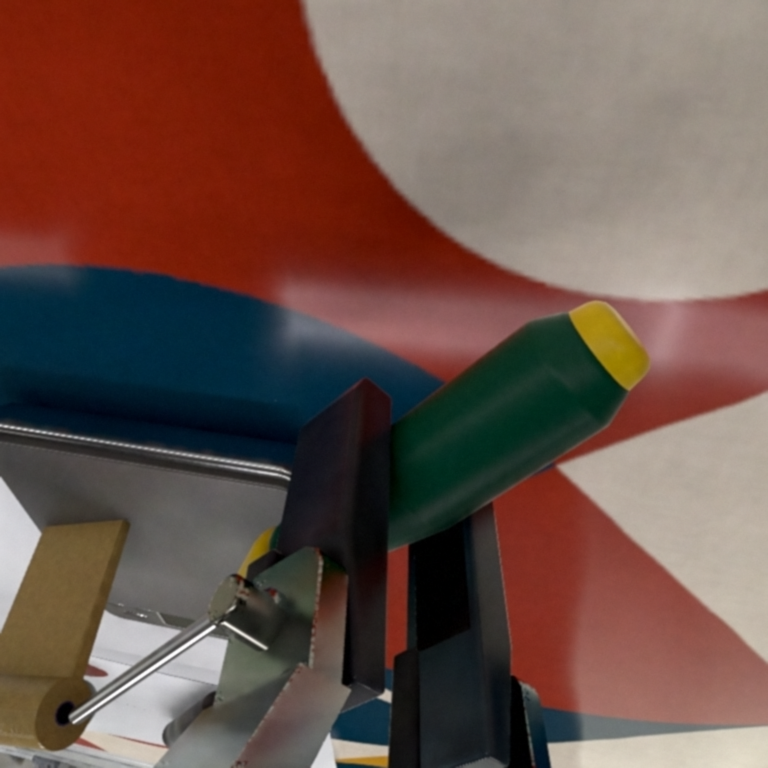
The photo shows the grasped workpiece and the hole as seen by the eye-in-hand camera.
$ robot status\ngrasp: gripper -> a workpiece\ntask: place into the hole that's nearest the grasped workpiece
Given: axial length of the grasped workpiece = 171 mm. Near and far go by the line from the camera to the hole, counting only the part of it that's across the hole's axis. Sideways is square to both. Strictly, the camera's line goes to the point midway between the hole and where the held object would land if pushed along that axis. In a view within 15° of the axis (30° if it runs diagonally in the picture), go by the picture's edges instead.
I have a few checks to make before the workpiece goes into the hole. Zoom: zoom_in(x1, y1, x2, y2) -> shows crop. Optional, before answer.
zoom_in(30, 638, 160, 768)
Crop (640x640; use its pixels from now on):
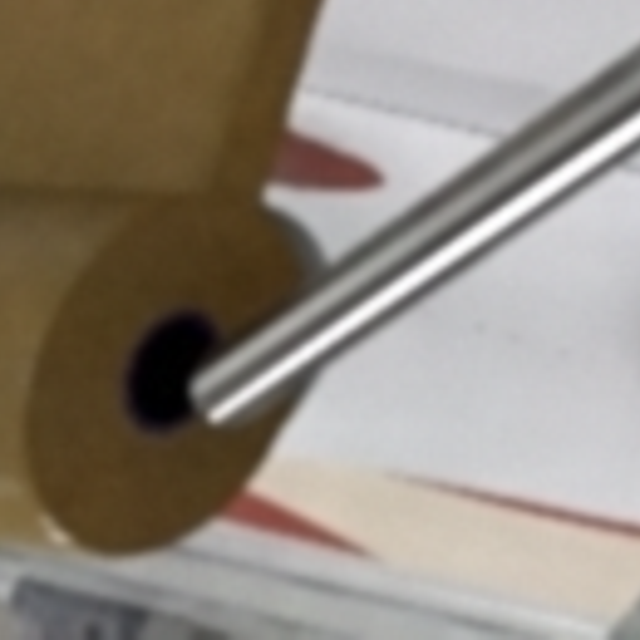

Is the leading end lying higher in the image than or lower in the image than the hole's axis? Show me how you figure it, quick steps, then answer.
Leading end at [222, 389], hole at [173, 371]
Gap along the axis ≈ 6.1 mm
Pushed straight in, it lands at [147, 382]
Its miss has a component of 13.1 px down in the image
Scale that way ≈ 21.05 px/mm
Offset = 13.1 / 21.05 = 0.6 mm
Answer: lower

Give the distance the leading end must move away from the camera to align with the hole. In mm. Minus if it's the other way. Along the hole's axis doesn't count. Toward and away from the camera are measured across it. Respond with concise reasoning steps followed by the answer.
Leading end at [222, 389], hole at [173, 371]
Gap along the axis ≈ 6.1 mm
Pushed straight in, it lands at [147, 382]
Its miss has a component of 22.7 px toward the camera
Scale that way ≈ 14.92 px/mm
Offset = 22.7 / 14.92 = 1.5 mm
Answer: +1.5

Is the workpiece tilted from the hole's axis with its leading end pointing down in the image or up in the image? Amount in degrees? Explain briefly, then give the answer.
Leading end at [222, 389]
30 mm back along its center line: [531, 173]
If it were straight, that would be at [632, 428]
The difference has a component of 243.4 px up in the image
At about 22.55 px/mm, that's 243.4 / 22.55 = 10.8 mm
Its back end leans asin(10.8 / 30) = 21° that way, so its leading end points down in the image
Answer: down, 21°

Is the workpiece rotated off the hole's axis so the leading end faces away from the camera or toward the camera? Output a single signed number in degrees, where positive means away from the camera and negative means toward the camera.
+16

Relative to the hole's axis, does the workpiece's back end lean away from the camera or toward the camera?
toward

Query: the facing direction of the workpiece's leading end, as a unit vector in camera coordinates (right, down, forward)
[-0.72, 0.57, 0.40]
